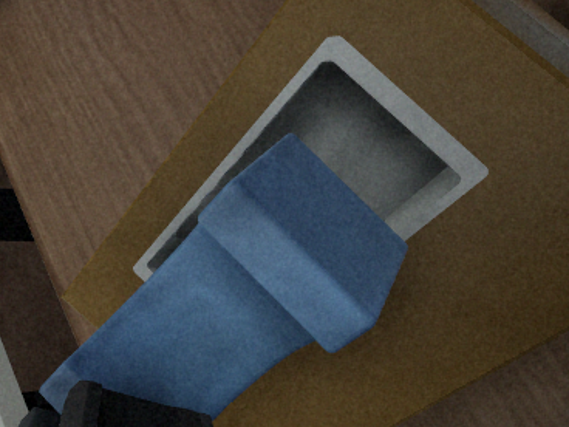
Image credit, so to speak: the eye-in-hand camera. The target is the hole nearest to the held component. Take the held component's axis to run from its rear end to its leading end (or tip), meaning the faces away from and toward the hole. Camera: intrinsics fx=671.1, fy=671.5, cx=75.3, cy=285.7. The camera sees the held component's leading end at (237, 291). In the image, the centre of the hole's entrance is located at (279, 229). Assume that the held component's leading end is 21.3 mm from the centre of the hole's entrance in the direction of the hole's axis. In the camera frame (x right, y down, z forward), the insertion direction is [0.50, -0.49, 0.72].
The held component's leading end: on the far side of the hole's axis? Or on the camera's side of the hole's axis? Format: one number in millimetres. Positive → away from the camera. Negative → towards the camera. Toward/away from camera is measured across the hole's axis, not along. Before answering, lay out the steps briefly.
Leading end at (237, 291), hole at (279, 229)
Gap along the axis ≈ 21.3 mm
Pushed straight in, it lands at (268, 245)
Its miss has a component of 19.4 px away from the camera
Scale that way ≈ 3.91 px/mm
Offset = 19.4 / 3.91 = 5.0 mm
Final answer: +5.0
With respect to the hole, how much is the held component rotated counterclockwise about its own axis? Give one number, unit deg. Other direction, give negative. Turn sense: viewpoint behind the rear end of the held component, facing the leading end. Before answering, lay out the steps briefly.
Across its leading end, its midline runs from (185, 242) to (290, 340)
Matched to the hole, that would run from (184, 243) to (291, 339)
So it's rolled about 1° clockwise
Final answer: -1
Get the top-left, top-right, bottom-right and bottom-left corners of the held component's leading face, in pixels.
(291, 129), (416, 241), (196, 413), (105, 327)
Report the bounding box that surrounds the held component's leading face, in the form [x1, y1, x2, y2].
[105, 129, 416, 413]
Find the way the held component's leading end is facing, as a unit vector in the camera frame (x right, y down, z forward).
[0.49, -0.42, 0.77]
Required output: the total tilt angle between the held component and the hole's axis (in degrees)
5
